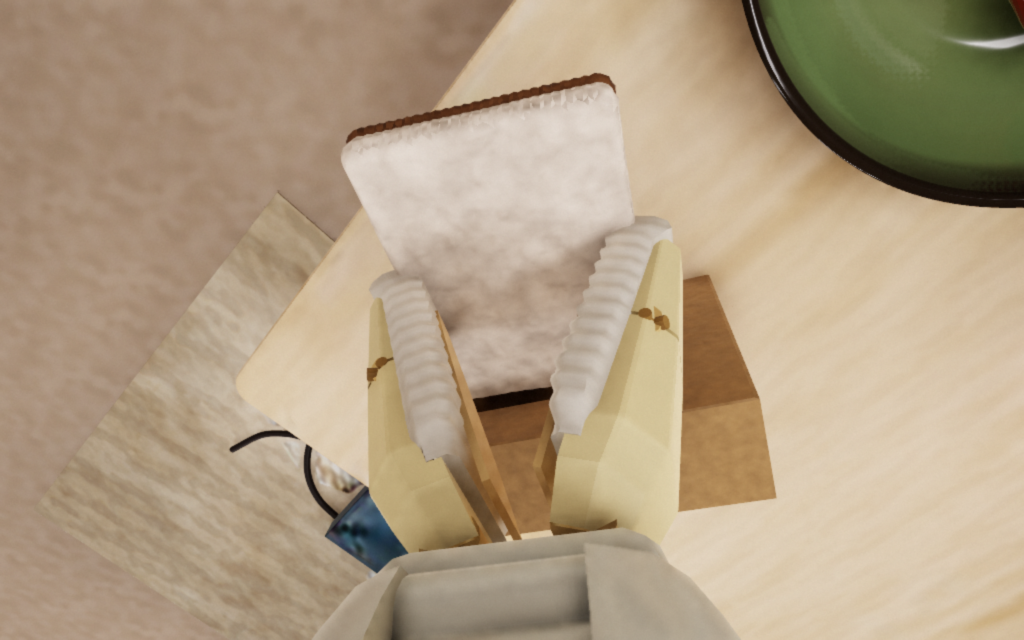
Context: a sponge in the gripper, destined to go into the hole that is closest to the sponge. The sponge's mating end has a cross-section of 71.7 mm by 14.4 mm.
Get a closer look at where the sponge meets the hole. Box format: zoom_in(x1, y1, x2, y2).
zoom_in(320, 90, 830, 600)
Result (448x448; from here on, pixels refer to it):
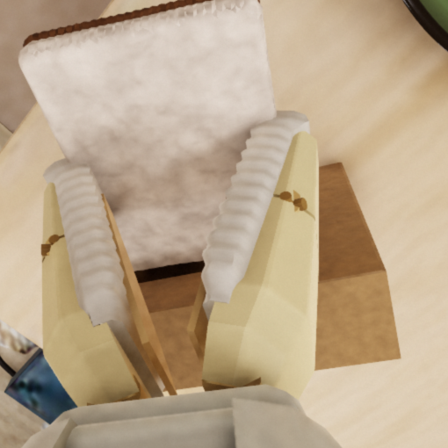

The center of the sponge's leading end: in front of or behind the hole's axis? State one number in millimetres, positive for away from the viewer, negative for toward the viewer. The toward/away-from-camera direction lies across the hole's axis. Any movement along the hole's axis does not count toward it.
0.2

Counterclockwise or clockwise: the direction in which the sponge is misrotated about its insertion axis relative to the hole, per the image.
counterclockwise

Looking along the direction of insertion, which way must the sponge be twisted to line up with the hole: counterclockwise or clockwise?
clockwise

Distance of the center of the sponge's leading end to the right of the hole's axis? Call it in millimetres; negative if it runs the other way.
-0.3

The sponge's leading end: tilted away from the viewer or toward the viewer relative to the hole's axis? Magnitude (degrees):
away, 21 deg
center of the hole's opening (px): (209, 259)
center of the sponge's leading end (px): (205, 250)
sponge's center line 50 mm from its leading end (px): (177, 162)
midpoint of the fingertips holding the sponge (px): (175, 144)
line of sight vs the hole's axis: 60 deg
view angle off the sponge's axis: 41 deg
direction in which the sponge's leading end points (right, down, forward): [0.24, 0.68, 0.69]
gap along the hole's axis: 4.3 mm
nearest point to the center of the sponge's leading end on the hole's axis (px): (206, 250)
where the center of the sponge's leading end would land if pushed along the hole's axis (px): (208, 259)
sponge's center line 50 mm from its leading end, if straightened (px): (170, 139)
